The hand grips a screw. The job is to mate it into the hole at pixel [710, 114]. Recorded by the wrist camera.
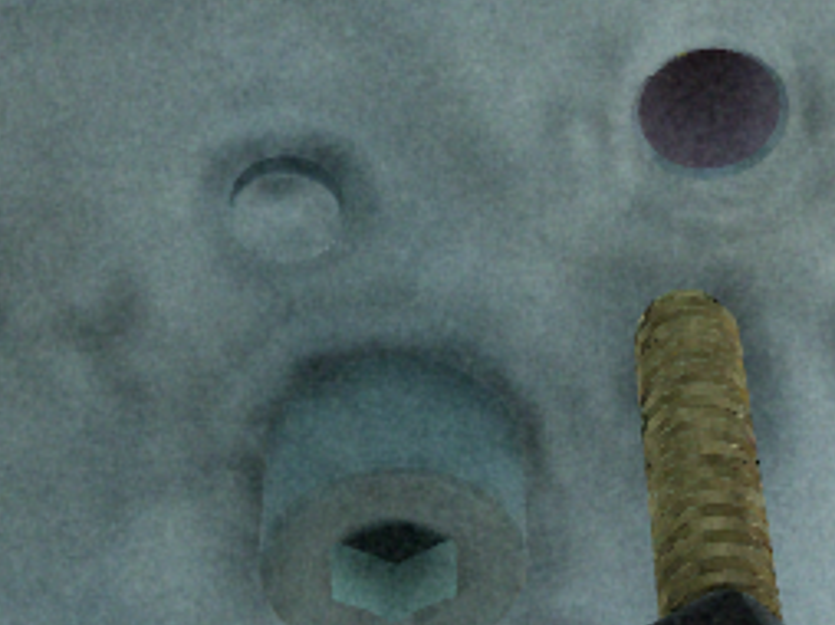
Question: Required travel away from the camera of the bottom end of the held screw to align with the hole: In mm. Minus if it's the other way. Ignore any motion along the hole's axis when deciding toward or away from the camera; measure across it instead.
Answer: -8.7

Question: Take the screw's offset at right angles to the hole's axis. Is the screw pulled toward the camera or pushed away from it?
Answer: pushed

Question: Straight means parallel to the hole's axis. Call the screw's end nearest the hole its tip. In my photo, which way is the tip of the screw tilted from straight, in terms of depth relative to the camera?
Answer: Away from the camera

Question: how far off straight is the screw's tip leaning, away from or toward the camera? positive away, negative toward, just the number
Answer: +2°
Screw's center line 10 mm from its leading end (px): x=702, y=456
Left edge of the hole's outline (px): x=639, y=125
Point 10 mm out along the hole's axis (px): x=733, y=242
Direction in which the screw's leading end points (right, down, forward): [-0.08, -0.53, 0.84]
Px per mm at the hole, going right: 21.9
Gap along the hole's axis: 3.6 mm
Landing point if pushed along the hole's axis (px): x=678, y=273
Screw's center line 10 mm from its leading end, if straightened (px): x=706, y=461
